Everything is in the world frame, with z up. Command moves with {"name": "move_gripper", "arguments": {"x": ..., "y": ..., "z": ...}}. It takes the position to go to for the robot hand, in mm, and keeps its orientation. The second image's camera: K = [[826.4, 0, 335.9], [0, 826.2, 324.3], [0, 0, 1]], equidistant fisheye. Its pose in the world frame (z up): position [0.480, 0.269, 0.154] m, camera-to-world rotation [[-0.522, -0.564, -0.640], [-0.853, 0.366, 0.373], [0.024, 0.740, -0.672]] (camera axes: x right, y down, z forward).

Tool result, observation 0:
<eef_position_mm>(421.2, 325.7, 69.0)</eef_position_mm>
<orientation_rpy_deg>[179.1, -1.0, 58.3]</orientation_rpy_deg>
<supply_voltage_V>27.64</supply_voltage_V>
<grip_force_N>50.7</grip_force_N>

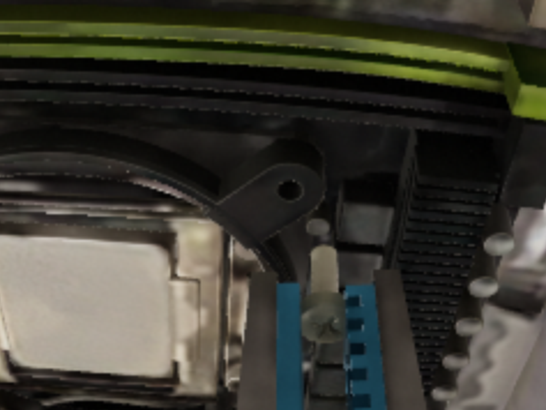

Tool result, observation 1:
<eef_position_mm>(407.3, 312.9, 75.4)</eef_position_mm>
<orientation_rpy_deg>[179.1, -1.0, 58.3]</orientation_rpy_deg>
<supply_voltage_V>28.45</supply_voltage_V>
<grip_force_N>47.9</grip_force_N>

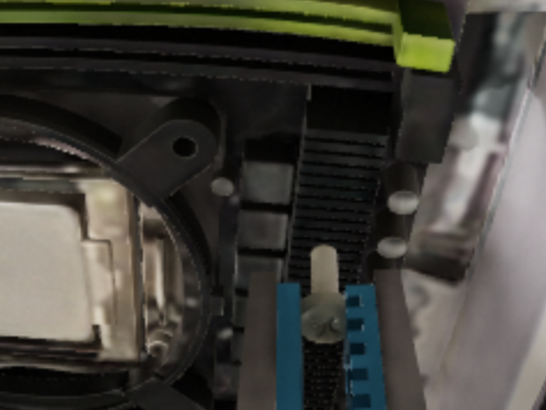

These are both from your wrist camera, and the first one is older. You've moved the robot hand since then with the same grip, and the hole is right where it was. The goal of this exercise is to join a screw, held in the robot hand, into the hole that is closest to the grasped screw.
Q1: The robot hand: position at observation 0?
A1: (421.2, 325.7, 69.0)
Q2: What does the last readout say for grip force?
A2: 47.9 N
